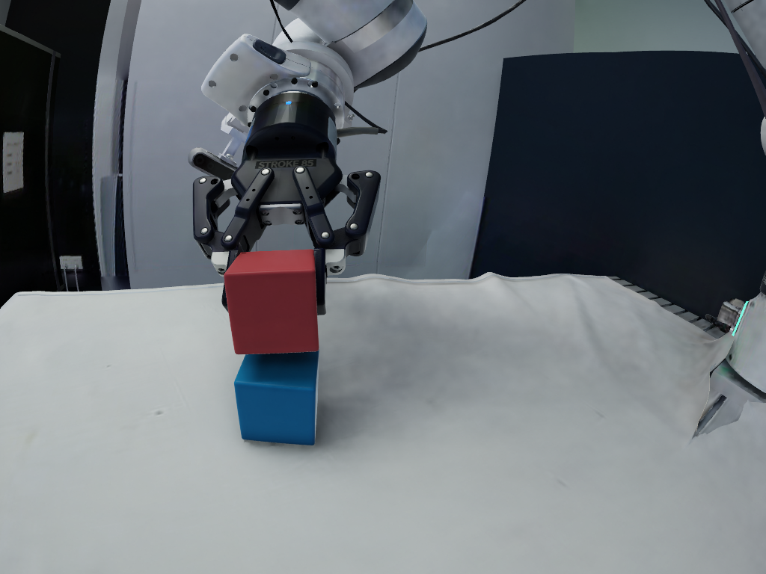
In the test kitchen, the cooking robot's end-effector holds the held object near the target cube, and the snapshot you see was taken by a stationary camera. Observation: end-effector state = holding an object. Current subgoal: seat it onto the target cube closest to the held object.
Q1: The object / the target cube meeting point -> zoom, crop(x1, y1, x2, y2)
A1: crop(140, 230, 340, 430)
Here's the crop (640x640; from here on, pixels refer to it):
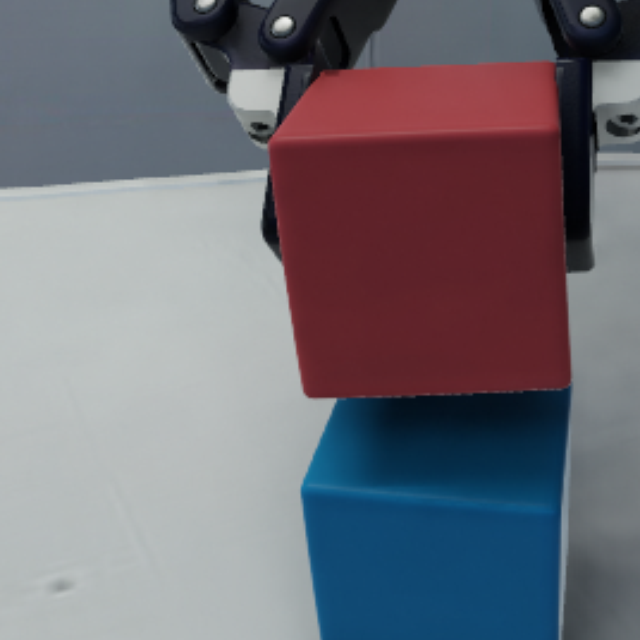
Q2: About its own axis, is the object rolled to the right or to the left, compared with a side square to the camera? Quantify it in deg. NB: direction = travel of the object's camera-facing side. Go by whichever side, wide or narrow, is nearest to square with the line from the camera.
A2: left, 7°
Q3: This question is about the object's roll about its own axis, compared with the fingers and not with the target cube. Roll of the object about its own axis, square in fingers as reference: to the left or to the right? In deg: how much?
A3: right, 5°
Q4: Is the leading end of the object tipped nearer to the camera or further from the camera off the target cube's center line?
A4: nearer
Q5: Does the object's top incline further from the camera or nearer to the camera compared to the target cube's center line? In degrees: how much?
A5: further, 2°
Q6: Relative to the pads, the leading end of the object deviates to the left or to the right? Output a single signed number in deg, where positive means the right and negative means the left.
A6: 0
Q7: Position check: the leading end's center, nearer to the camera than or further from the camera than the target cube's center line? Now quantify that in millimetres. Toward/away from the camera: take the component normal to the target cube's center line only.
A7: further, 5 mm
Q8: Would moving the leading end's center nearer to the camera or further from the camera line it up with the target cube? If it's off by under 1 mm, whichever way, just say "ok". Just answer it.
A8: nearer
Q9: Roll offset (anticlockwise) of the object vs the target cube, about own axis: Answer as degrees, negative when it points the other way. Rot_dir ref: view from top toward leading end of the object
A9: 5
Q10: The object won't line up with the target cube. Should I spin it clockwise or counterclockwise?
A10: Spin it 5° clockwise.
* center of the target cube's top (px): (445, 425)
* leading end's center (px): (444, 337)
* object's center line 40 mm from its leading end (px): (427, 144)
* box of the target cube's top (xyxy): [296, 354, 574, 509]
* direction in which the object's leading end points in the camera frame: [-0.02, 0.94, 0.33]
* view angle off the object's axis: 64°
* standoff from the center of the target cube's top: 17 mm
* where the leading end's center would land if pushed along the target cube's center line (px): (446, 411)
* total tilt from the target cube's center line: 5°
